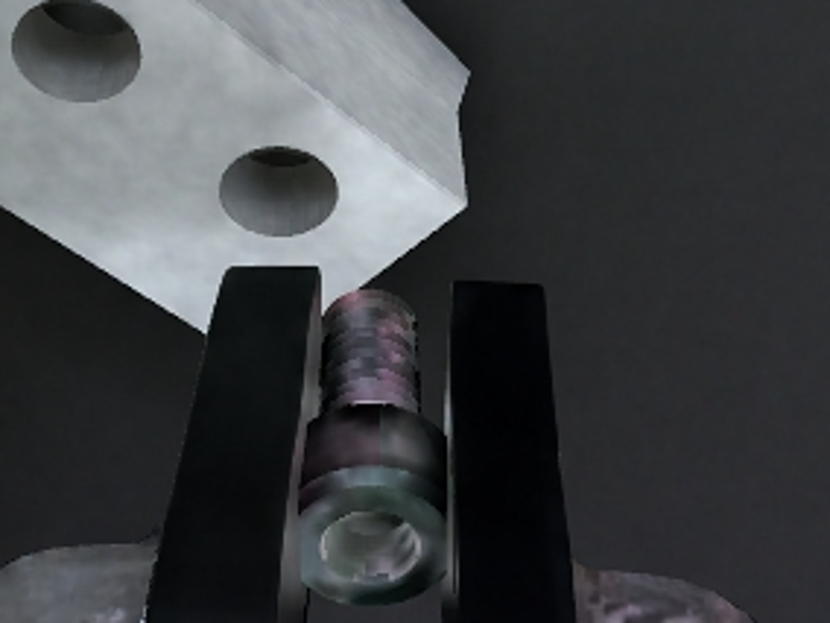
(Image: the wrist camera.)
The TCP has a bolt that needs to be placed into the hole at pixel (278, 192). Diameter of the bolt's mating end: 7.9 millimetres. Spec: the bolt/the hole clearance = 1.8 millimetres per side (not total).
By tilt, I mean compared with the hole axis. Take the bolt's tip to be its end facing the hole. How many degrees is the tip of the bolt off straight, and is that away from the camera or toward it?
8°, away from the camera
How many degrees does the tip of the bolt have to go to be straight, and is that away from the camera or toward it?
8°, toward the camera
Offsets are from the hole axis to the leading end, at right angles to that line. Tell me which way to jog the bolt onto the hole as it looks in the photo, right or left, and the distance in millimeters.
Left, 8.2 millimeters
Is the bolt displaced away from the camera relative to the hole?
No
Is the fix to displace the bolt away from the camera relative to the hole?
Yes
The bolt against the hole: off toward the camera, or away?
toward the camera
